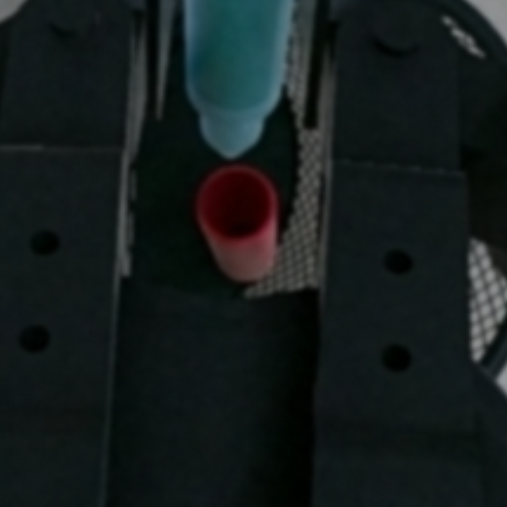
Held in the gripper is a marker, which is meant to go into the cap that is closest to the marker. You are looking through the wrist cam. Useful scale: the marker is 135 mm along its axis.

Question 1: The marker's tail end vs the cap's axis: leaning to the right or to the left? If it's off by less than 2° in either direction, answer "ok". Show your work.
Leading end at (230, 150)
50 mm back along its center line: (236, 50)
If it were straight, that would be at (213, 61)
The difference has a component of 22.6 px to the right
At about 6.21 px/mm, that's 22.6 / 6.21 = 3.6 mm
Its tail end leans asin(3.6 / 50) = 4° that way, so its leading end points to the left
=> right
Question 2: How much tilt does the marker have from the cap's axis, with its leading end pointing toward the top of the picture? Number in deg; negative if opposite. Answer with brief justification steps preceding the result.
Leading end at (230, 150)
50 mm back along its center line: (236, 50)
If it were straight, that would be at (213, 61)
The difference has a component of 11.9 px toward the top of the picture
At about 5.89 px/mm, that's 11.9 / 5.89 = 2.0 mm
Its tail end leans asin(2.0 / 50) = 2° that way, so its leading end points toward the bottom of the picture
=> -2
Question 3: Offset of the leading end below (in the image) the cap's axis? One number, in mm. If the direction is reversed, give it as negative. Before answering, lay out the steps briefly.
Leading end at (230, 150), cap at (236, 204)
Gap along the axis ≈ 31.1 mm
Pushed straight in, it lands at (238, 192)
Its miss has a component of 11.5 px toward the top of the picture
Scale that way ≈ 4.75 px/mm
Offset = 11.5 / 4.75 = 2.4 mm
=> -2.4
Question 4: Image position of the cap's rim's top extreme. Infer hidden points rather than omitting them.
(236, 171)
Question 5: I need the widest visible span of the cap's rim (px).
67 px
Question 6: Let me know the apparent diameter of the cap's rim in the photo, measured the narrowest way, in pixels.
65 px
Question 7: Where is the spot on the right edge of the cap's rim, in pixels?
(270, 204)
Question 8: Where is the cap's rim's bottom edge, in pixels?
(236, 238)
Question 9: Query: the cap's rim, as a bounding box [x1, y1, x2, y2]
[203, 171, 269, 237]
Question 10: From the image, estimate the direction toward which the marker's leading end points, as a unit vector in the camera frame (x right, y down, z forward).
[-0.04, 0.48, 0.88]
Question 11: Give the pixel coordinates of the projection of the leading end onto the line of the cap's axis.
(228, 163)
